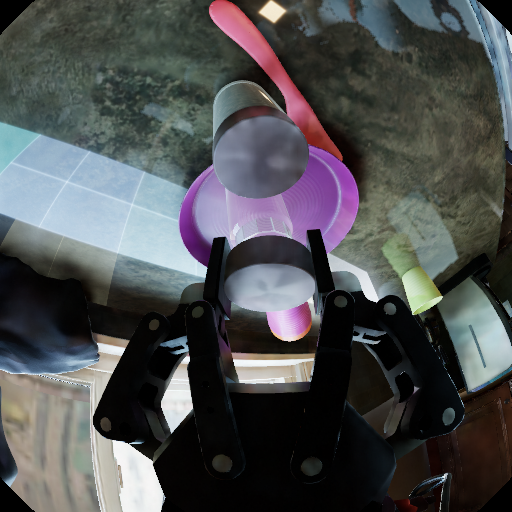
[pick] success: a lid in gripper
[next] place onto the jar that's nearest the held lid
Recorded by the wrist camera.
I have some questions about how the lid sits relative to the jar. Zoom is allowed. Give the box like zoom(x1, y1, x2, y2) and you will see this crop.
zoom(170, 150, 350, 330)
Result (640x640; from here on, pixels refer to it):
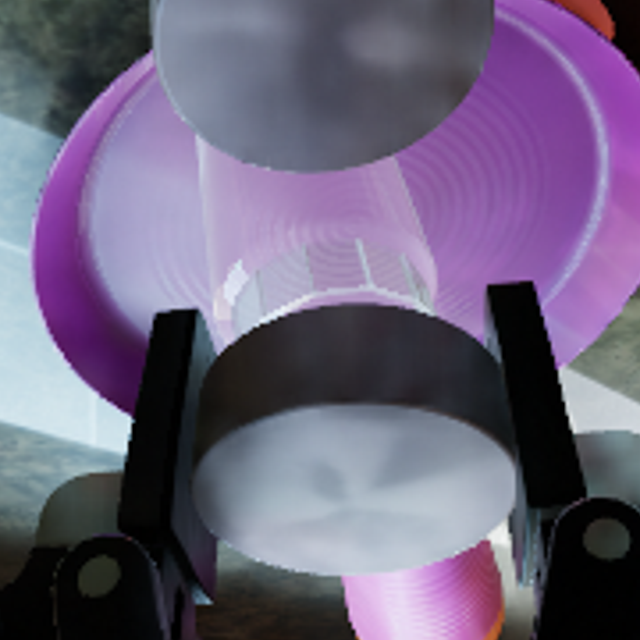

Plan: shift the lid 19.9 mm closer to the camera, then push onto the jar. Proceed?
No. That move goes the wrong way. Swing the lid's back end 8 deg right and 4 deg farther from the camera, pivoting on its leading end. Shift the lid 19.9 mm farther from the camera. Then guide it straight on.

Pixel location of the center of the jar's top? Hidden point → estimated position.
[339, 358]

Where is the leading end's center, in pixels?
[353, 411]

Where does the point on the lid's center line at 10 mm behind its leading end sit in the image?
[355, 471]

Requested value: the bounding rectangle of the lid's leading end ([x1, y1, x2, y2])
[199, 301, 506, 493]

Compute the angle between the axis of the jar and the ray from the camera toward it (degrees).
52

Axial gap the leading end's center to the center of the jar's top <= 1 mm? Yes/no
no

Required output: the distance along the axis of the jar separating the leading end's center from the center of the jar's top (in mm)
24.9

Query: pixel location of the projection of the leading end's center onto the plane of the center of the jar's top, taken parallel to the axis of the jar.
[323, 282]
